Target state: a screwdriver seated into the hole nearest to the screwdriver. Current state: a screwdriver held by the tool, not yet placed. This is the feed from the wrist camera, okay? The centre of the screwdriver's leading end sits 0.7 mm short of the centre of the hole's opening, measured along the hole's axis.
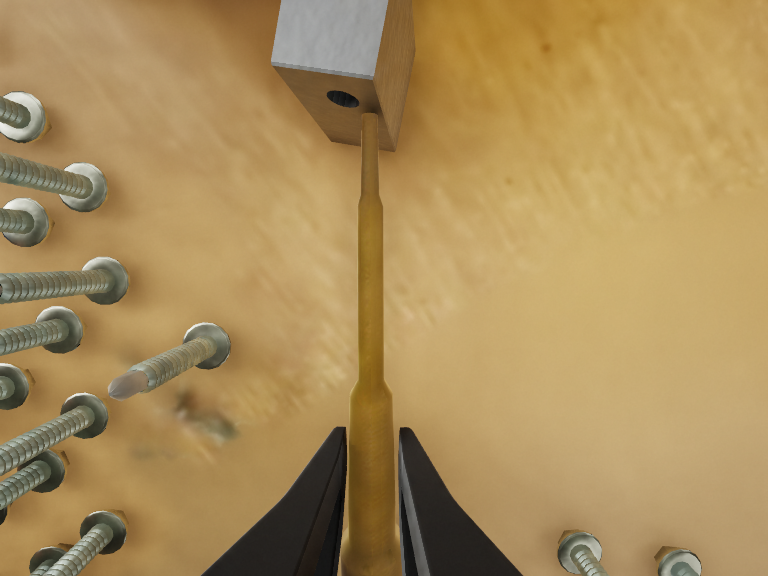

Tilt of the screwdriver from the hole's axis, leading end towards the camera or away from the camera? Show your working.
If it were straight, the screwdriver would be seen about 70° from end-on
It's seen about 75° from end-on
Its rear end leans 75 - 70 = 5° away from the camera, so its leading end points towards the camera
Answer: Towards
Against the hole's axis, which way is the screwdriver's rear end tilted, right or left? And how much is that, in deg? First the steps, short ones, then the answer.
Leading end at (369, 115)
50 mm back along its center line: (371, 334)
If it were straight, that would be at (327, 336)
The difference has a component of 44.4 px right
At about 4.24 px/mm, that's 44.4 / 4.24 = 10.5 mm
Its rear end leans asin(10.5 / 50) = 12° that way, so its leading end points left
Answer: 12° right
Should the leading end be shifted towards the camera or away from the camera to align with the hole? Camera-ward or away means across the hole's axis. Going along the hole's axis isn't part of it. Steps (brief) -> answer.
Leading end at (369, 115), hole at (343, 99)
Gap along the axis ≈ 0.7 mm
Pushed straight in, it lands at (370, 112)
Its miss has a component of 5.4 px away from the camera
Scale that way ≈ 1.83 px/mm
Offset = 5.4 / 1.83 = 3.0 mm
Answer: Towards
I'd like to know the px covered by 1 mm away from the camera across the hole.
1.9
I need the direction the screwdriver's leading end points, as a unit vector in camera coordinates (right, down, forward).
[0.00, -0.98, -0.18]
